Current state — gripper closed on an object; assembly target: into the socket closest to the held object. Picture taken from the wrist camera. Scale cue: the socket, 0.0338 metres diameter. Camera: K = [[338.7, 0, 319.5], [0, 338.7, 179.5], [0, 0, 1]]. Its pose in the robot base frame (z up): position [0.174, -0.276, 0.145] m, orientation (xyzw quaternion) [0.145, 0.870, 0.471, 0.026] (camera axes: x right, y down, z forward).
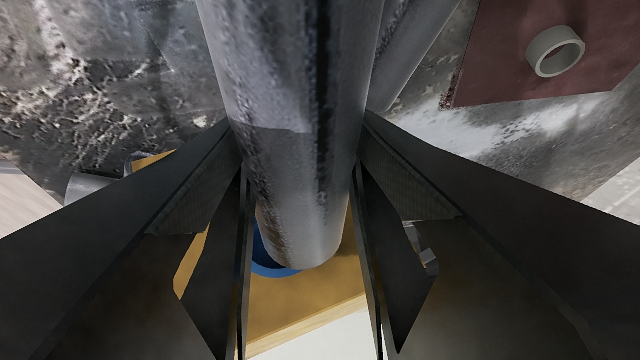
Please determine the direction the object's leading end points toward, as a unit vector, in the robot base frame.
[0.30, 0.95, 0.00]

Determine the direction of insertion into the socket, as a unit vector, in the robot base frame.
[0.29, 0.96, 0.00]

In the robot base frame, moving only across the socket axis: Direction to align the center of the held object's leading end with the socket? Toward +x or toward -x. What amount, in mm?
+x, 10 mm

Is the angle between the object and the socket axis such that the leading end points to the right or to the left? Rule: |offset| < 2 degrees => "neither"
neither

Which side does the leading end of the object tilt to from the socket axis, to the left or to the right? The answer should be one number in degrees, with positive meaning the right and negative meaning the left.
-1

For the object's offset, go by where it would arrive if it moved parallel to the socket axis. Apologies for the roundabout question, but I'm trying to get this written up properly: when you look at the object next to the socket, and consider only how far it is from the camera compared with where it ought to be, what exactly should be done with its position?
Move it farther from the camera

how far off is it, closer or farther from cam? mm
closer, 8 mm

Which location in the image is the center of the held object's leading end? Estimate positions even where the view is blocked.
[302, 231]

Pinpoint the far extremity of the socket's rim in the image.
[274, 199]

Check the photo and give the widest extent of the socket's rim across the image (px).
77 px

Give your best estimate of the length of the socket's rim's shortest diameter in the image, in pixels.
69 px

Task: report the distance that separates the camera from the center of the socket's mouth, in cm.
15.4 cm

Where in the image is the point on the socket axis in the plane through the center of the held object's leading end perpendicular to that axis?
[275, 216]

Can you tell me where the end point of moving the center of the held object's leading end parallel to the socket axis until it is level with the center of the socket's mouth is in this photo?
[303, 245]

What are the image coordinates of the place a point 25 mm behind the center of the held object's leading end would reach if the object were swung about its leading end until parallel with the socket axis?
[299, 199]
